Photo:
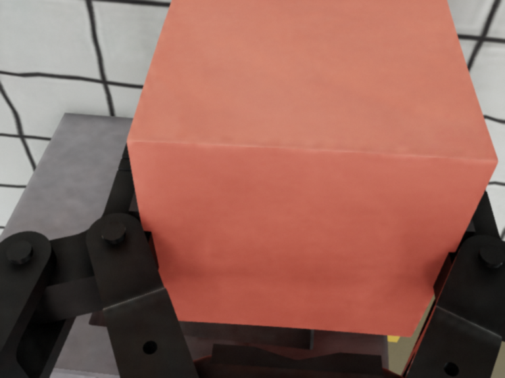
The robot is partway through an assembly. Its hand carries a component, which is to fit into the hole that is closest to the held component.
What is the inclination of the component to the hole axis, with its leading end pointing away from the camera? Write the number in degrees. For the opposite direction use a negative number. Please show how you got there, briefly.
Leading end at (290,230)
50 mm back along its center line: (301,108)
If it were straight, that would be at (299,110)
The difference has a component of 2.3 px away from the camera
At about 2.63 px/mm, that's 2.3 / 2.63 = 0.9 mm
Its rear end leans asin(0.9 / 50) = 1° that way, so its leading end points towards the camera
Final answer: -1
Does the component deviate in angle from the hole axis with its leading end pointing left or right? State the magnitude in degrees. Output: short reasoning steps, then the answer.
Leading end at (290,230)
50 mm back along its center line: (301,108)
If it were straight, that would be at (299,110)
The difference has a component of 2.6 px right
At about 3.99 px/mm, that's 2.6 / 3.99 = 0.7 mm
Its rear end leans asin(0.7 / 50) = 1° that way, so its leading end points left
Final answer: Left, 1 degree
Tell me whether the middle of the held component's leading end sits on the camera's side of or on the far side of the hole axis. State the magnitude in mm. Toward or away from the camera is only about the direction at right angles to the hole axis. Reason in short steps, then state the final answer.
Leading end at (290,230), hole at (217,243)
Gap along the axis ≈ 20.3 mm
Pushed straight in, it lands at (288,265)
Its miss has a component of 23.2 px towards the camera
Scale that way ≈ 2.35 px/mm
Offset = 23.2 / 2.35 = 9.9 mm
Final answer: Camera's side, 9.9 mm
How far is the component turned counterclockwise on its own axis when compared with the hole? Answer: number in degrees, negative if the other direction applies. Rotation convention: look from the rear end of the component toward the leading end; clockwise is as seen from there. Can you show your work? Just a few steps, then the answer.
Across its leading end, its midline runs from (183,223) to (399,236)
Matched to the hole, that would run from (184,219) to (399,240)
So it's rolled about 3° counterclockwise
Final answer: 3
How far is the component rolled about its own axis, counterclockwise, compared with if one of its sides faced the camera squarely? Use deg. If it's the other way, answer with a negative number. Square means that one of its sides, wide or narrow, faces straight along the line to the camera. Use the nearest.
2
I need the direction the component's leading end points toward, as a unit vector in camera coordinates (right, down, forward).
[0.00, 0.67, 0.74]
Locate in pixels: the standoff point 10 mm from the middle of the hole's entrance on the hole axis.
(215,226)
